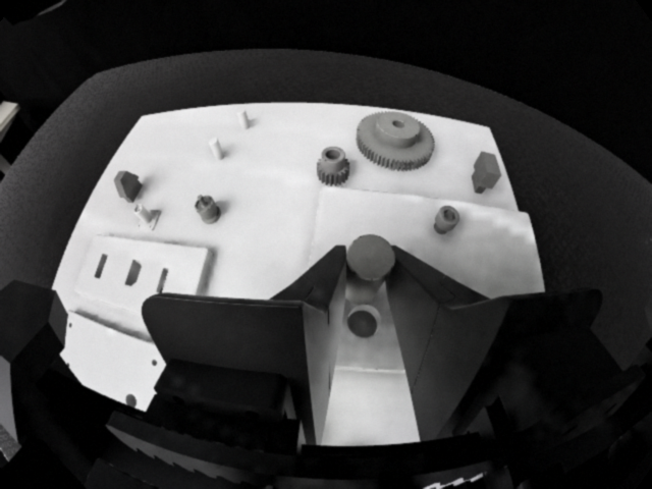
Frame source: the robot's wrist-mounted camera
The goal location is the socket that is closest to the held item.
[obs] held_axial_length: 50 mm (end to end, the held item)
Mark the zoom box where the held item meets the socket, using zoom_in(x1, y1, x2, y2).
zoom_in(290, 230, 430, 370)
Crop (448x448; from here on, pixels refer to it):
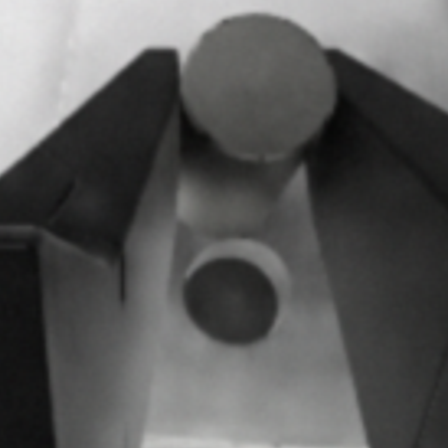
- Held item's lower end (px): (223, 189)
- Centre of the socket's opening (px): (238, 290)
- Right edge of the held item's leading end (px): (274, 187)
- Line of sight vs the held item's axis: 13°
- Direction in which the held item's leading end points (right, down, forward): [0.04, 0.37, 0.93]
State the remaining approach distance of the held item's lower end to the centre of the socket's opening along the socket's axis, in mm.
Can't tell exactly when looking along the axis: about 1 to 15 mm. A look from the side would settle it.
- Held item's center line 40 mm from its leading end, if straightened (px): (256, 85)
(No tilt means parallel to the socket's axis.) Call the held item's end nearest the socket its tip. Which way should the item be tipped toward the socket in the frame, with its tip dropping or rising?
dropping
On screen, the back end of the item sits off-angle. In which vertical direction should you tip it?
Up
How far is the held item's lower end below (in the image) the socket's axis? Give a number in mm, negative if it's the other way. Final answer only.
-15
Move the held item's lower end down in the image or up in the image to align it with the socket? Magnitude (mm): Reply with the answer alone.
Down, 15 mm
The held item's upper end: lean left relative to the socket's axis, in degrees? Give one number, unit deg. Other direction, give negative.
1
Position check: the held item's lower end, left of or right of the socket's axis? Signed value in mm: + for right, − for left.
-2
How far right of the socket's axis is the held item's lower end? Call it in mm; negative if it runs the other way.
-2
